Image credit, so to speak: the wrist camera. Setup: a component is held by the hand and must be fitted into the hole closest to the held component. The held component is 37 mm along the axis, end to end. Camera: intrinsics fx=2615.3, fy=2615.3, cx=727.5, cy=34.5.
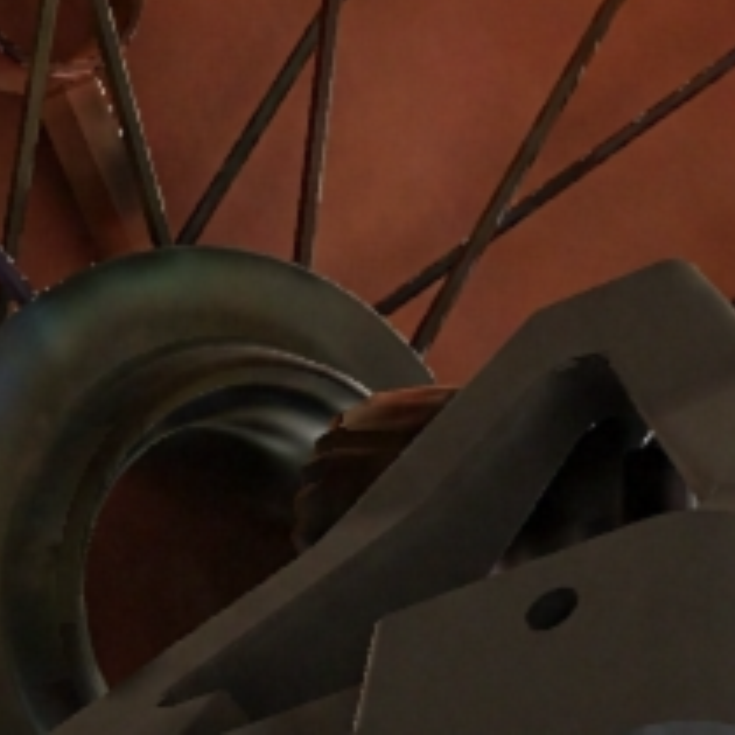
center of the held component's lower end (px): (376, 537)
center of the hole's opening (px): (273, 582)
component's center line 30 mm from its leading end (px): (669, 502)
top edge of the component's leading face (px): (364, 400)
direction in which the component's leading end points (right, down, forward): [-0.83, 0.19, 0.52]
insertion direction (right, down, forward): [-0.65, 0.21, 0.73]
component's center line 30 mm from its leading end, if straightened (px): (595, 511)
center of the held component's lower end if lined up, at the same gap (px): (304, 579)
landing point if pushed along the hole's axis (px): (345, 541)

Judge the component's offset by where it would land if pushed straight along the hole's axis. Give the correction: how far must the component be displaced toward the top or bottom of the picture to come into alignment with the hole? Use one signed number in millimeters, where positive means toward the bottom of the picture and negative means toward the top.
+3 mm

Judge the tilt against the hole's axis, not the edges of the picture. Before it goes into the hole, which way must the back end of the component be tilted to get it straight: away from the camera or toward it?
The back end must be tilted 16° toward the camera.

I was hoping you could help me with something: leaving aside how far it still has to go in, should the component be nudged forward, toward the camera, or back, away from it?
forward

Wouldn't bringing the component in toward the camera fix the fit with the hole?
Yes
